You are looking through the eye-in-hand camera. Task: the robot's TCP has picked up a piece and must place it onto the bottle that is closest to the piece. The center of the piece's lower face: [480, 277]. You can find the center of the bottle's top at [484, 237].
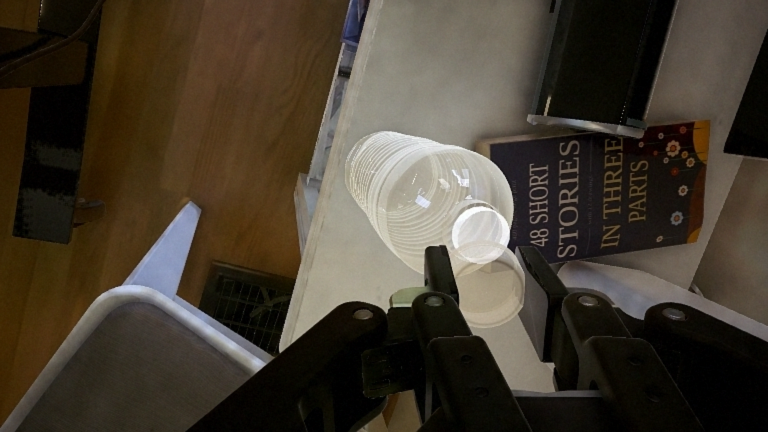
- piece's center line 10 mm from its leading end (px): [485, 291]
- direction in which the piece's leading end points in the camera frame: [0.01, -0.32, 0.95]

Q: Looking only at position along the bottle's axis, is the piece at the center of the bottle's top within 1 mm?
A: no
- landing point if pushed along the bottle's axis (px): [457, 256]

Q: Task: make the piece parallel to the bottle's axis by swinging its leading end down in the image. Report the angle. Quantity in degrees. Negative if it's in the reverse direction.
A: 5

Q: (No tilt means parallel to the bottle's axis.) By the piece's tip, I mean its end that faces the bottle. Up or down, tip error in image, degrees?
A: Up 5°

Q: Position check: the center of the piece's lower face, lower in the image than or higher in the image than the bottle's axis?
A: lower

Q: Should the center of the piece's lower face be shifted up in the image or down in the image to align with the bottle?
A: up

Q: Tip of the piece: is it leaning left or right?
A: Right.
